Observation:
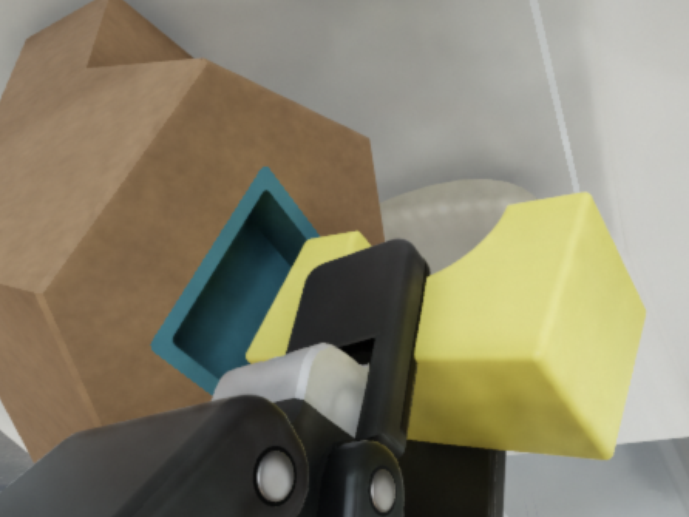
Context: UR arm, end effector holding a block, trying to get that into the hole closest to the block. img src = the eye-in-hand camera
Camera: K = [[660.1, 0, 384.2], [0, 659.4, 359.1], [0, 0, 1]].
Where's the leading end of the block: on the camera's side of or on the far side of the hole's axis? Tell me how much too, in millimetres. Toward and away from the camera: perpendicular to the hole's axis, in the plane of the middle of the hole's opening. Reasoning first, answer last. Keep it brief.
Leading end at [320, 338], hole at [271, 313]
Gap along the axis ≈ 6.7 mm
Pushed straight in, it lands at [296, 333]
Its miss has a component of 28.9 px away from the camera
Scale that way ≈ 3.28 px/mm
Offset = 28.9 / 3.28 = 8.8 mm
So: 8.8 mm to the far side

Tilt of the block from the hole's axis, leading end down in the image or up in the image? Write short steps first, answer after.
Leading end at [320, 338]
50 mm back along its center line: [540, 331]
If it were straight, that would be at [549, 390]
The difference has a component of 54.6 px up in the image
At about 6.14 px/mm, that's 54.6 / 6.14 = 8.9 mm
Its rear end leans asin(8.9 / 50) = 10° that way, so its leading end points down in the image
So: Down

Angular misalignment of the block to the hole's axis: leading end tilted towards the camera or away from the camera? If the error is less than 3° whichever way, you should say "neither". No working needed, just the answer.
Away

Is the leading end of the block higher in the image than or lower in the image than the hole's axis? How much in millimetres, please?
2.9 mm lower

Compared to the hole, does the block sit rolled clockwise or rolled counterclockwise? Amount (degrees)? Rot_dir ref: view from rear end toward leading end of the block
3° clockwise
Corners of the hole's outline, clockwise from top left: [265, 187], [347, 292], [276, 425], [170, 341]
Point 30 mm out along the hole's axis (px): [393, 338]
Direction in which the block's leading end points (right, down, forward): [-0.76, 0.00, 0.65]
